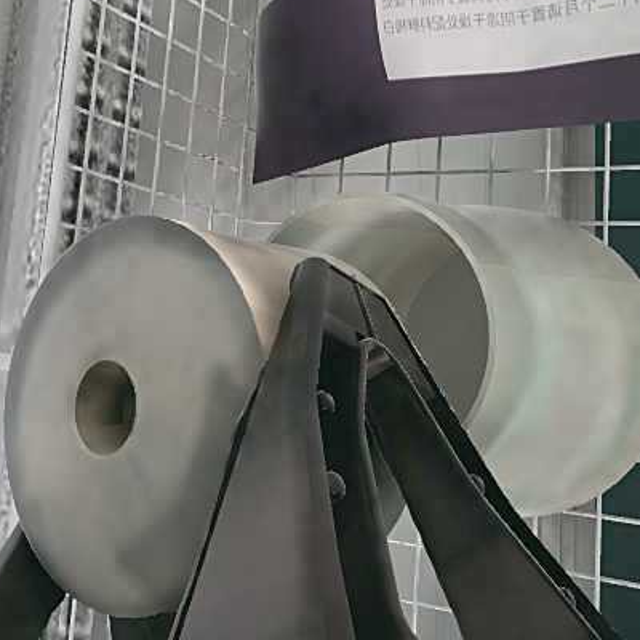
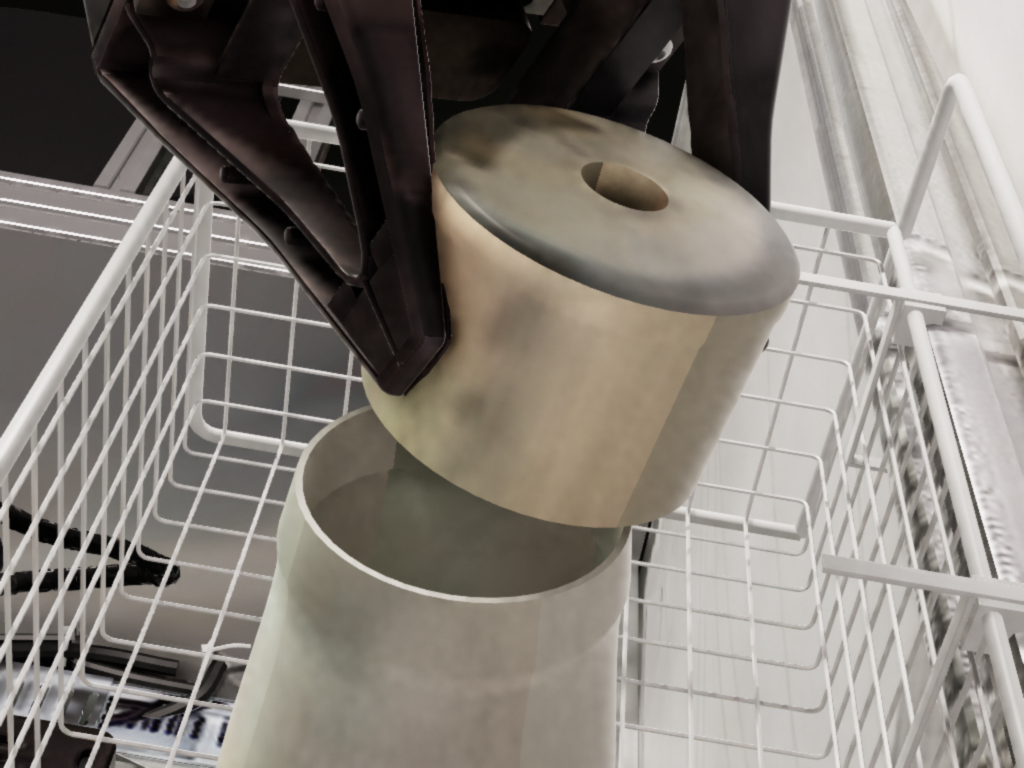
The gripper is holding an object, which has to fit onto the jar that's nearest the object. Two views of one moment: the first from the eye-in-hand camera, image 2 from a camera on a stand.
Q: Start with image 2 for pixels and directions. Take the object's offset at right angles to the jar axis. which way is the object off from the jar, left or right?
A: right

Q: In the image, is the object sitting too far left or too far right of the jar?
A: Right

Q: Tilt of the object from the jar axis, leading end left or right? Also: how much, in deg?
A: 9° left

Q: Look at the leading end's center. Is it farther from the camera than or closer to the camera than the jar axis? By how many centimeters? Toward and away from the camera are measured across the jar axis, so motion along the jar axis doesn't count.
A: 1.27 cm farther
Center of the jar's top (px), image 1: (351, 334)
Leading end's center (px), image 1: (284, 410)
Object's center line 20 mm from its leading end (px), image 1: (193, 409)
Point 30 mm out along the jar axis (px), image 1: (250, 318)
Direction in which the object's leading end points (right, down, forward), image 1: [0.68, 0.18, 0.72]
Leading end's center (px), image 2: (533, 409)
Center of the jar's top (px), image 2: (466, 489)
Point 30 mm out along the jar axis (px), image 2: (500, 299)
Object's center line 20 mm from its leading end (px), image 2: (582, 290)
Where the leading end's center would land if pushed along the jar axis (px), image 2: (525, 446)
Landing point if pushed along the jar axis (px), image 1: (305, 411)
